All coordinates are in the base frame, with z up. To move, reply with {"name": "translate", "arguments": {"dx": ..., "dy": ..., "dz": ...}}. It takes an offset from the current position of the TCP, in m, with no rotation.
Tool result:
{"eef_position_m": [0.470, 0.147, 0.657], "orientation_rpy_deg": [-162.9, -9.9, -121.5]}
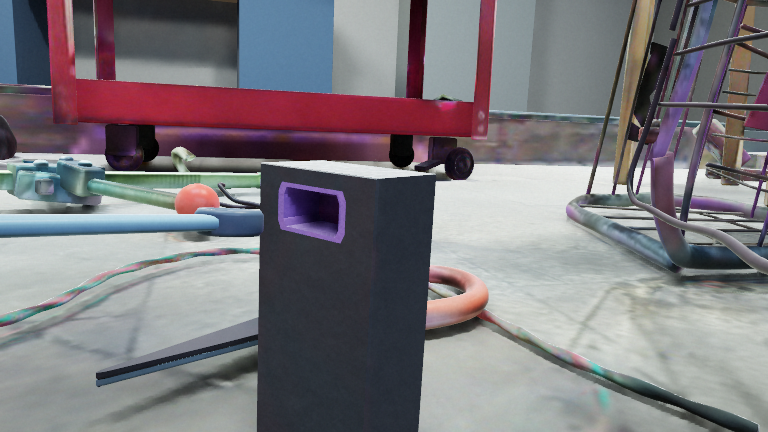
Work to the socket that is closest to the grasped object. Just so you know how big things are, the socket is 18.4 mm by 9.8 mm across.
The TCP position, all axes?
[0.470, 0.147, 0.657]
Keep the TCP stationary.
{"name": "translate", "arguments": {"dx": 0.000, "dy": 0.000, "dz": 0.000}}
